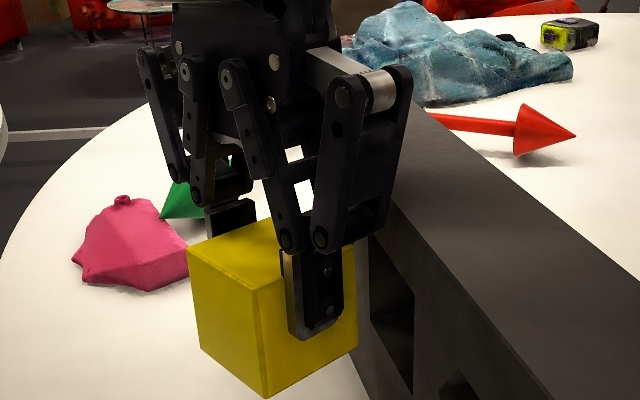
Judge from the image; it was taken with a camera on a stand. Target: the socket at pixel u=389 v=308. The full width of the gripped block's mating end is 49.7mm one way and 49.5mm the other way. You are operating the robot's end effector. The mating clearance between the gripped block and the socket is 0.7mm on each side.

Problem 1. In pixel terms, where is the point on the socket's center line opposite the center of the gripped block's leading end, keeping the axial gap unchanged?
(338, 320)
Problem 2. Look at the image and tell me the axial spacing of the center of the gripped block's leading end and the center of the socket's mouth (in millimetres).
21.8 mm
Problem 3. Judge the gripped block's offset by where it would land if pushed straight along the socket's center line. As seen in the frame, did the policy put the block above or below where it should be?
Above
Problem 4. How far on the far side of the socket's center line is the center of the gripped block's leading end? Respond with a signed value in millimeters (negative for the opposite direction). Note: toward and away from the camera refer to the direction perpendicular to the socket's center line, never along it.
20.1
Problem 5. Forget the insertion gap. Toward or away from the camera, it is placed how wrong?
Too far away from the camera
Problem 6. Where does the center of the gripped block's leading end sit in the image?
(320, 277)
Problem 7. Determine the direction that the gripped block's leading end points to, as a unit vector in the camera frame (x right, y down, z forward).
[0.76, -0.28, 0.59]
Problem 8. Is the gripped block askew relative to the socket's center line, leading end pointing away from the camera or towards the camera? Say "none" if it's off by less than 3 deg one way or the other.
Away
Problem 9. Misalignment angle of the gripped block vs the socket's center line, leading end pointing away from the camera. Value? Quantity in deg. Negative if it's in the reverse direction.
23.1
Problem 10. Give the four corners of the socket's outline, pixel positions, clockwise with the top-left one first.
(367, 225), (415, 294), (412, 398), (369, 319)
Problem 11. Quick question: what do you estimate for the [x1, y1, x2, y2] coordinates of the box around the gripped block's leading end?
[282, 211, 360, 348]
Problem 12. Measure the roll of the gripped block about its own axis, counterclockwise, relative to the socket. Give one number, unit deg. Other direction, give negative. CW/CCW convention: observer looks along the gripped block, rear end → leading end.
6.2
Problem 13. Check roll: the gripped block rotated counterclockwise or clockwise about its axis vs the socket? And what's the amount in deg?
Counterclockwise, 6.2 deg
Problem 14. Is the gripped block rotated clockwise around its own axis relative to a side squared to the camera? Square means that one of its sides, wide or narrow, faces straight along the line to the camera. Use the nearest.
Yes
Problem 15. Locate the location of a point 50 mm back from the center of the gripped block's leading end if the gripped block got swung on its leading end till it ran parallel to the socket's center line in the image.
(206, 301)
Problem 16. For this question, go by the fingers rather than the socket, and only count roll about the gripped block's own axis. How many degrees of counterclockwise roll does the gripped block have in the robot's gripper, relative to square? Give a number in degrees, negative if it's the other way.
-0.3
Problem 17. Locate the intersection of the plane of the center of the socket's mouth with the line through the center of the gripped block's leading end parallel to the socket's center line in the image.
(367, 267)
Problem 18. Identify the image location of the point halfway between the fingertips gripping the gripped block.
(274, 309)
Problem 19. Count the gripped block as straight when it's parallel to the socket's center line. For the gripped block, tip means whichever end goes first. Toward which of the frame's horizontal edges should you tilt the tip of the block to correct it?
Toward the bottom edge
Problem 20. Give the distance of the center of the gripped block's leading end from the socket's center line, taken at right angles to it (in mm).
27.6 mm
